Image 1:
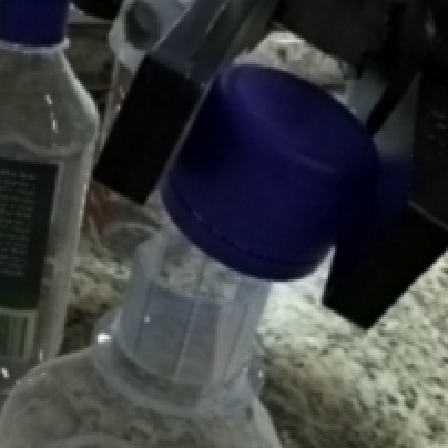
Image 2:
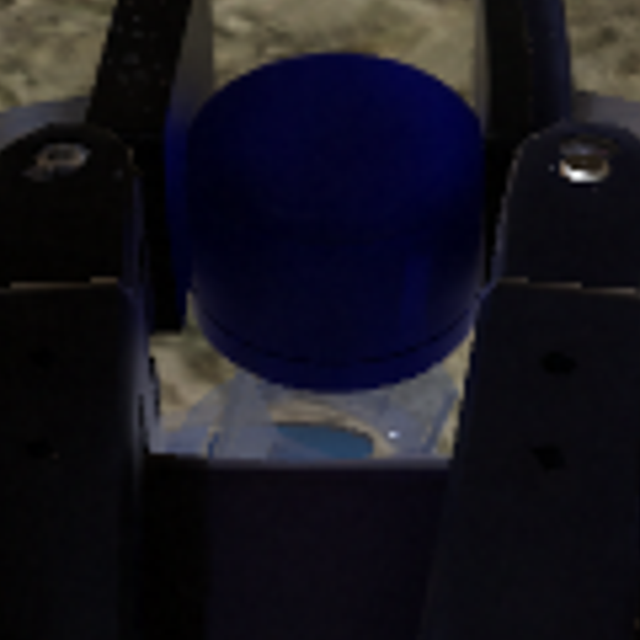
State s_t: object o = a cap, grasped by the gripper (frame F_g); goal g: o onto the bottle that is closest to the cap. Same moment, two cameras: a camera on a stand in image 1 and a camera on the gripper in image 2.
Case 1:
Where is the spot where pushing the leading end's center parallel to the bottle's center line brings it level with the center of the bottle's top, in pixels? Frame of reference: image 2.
[312, 363]
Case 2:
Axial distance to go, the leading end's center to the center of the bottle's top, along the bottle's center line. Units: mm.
12 mm
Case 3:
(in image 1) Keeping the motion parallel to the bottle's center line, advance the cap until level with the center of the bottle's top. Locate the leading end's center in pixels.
[224, 277]
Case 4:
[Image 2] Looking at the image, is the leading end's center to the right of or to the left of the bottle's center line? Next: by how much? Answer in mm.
4 mm left
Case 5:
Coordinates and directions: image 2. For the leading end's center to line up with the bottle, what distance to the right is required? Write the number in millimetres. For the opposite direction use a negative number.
4
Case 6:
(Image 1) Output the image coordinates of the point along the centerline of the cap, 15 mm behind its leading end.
[286, 141]
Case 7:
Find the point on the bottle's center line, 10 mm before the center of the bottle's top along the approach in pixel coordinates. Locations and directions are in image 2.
[369, 323]
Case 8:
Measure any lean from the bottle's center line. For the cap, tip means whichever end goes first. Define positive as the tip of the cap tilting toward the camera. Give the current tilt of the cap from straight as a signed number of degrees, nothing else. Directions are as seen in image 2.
4.2
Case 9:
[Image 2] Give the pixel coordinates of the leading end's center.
[336, 290]
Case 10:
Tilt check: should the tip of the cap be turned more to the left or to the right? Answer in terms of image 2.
left
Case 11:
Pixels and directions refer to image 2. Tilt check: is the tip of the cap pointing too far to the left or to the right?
right
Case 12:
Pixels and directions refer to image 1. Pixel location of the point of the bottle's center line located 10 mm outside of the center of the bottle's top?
[218, 214]
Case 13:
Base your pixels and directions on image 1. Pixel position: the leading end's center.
[243, 214]
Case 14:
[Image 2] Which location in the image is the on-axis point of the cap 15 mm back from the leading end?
[336, 173]
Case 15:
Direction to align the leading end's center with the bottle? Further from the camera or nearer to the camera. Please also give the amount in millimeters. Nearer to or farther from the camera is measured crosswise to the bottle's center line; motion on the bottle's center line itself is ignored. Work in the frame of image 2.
1 mm nearer
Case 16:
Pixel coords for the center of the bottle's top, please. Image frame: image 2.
[348, 382]
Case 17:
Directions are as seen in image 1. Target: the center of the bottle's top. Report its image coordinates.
[204, 265]
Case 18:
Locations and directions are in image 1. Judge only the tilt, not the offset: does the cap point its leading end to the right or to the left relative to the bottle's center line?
Left
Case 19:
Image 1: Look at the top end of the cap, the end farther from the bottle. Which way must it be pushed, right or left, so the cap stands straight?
Left
